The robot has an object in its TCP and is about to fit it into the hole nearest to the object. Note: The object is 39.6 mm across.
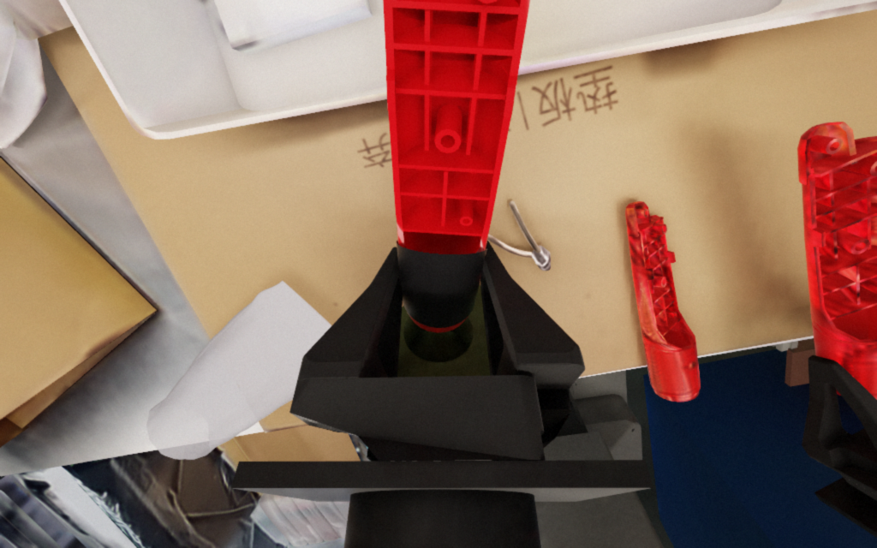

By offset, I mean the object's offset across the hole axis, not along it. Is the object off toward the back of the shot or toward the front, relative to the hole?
Toward the back

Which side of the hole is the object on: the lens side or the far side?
the far side

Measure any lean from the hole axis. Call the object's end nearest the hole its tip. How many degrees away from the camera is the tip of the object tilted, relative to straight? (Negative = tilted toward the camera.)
7°

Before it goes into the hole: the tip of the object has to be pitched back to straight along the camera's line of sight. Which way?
Toward the lens
